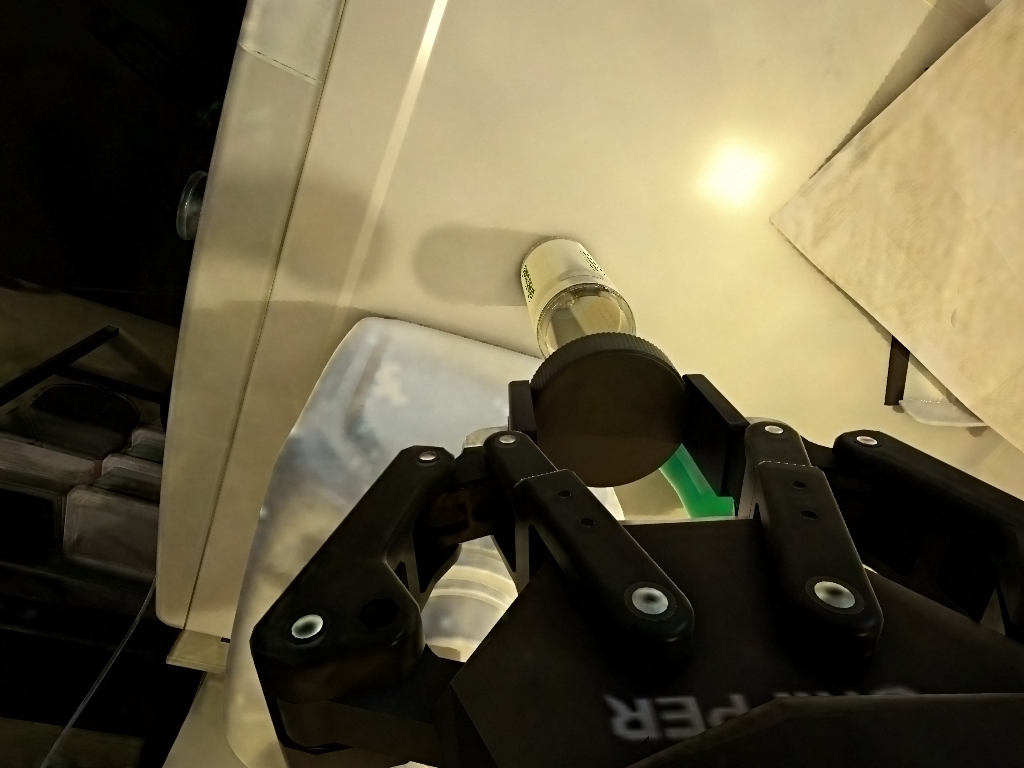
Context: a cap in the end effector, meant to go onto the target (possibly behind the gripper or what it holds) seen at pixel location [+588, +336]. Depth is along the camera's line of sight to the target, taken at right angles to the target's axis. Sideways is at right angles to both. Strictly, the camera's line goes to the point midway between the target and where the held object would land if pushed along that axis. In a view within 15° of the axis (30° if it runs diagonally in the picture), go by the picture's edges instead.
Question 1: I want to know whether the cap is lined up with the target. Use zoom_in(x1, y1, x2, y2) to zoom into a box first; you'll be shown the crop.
zoom_in(420, 160, 760, 500)
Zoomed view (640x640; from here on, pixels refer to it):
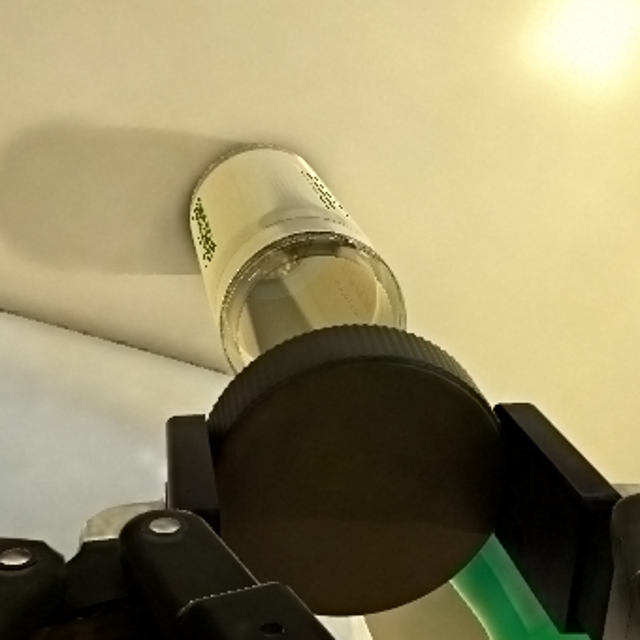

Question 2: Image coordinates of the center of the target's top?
[316, 332]

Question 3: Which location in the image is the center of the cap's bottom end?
[342, 458]

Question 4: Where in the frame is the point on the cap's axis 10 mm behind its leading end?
[354, 488]

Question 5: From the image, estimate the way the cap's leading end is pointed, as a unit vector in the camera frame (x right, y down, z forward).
[-0.05, -0.47, 0.88]

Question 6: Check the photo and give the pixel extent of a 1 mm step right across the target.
4.1

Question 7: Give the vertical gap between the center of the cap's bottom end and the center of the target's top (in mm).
72.9 mm

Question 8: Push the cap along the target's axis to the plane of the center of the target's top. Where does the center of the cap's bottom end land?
[278, 307]

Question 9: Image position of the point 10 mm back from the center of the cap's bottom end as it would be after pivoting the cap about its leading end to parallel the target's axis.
[355, 488]

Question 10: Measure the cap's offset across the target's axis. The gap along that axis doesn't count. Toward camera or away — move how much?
10.2 mm away from the camera.

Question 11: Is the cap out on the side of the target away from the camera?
No
